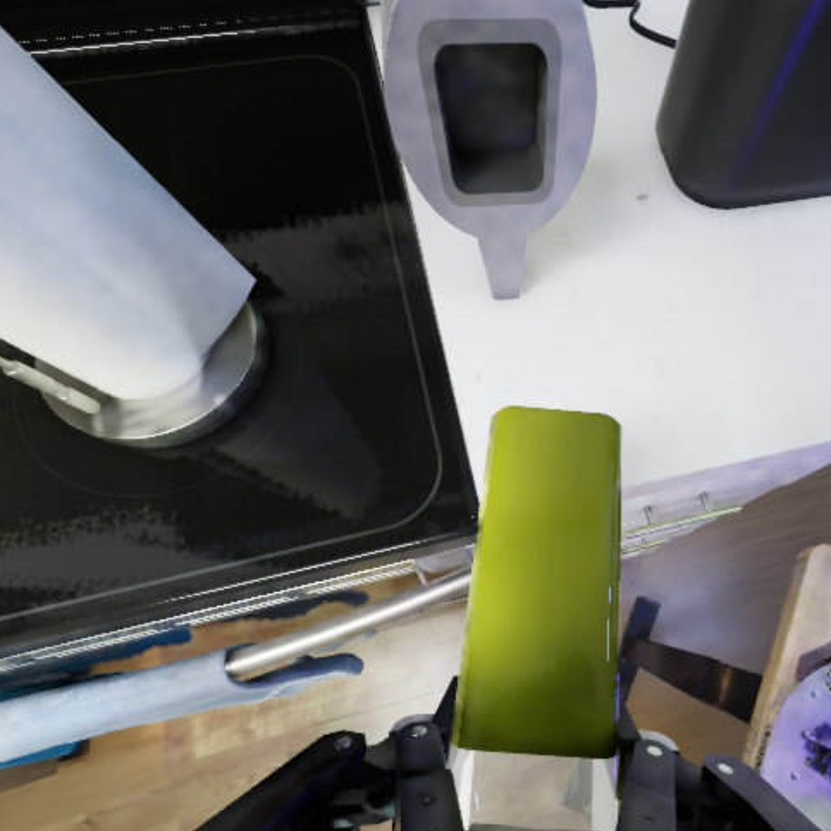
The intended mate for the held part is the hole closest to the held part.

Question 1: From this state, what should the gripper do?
Swing the held part's rear end 11° right and 4° away from the camera, pivoting on its leading end. Shift the held part 8.3 mm left and 4.6 mm toward the camera. Then guide it straight in.
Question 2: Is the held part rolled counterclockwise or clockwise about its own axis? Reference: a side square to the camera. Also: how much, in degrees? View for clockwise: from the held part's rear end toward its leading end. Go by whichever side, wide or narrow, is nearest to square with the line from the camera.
clockwise, 2°
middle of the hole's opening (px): [495, 129]
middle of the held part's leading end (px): [553, 443]
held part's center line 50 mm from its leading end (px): [546, 541]
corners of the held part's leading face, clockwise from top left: [493, 402], [623, 413], [596, 473], [503, 465]
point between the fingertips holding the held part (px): [534, 700]
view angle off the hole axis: 27°
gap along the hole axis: 204.0 mm
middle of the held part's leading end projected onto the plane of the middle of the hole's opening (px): [510, 137]
